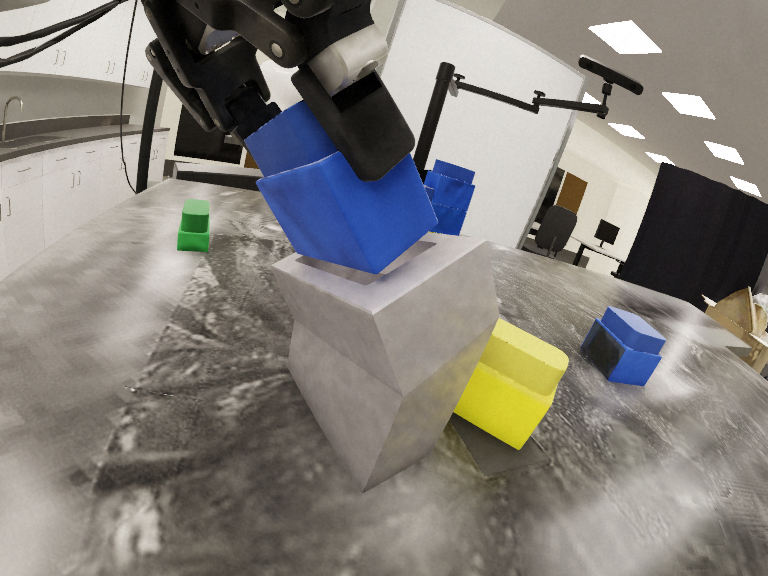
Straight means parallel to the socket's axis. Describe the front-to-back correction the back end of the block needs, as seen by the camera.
Leaning away from the camera
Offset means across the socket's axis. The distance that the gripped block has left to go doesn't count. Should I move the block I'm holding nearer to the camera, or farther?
I should move it farther.
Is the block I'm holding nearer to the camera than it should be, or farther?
It's nearer than it should be.
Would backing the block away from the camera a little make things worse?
No
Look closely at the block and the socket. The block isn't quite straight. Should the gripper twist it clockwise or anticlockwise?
clockwise
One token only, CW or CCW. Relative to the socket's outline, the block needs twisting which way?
CW
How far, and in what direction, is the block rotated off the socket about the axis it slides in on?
2 degrees counterclockwise
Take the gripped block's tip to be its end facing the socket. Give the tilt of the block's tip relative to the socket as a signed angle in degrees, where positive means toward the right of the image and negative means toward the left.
+8°
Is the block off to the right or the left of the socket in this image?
The right
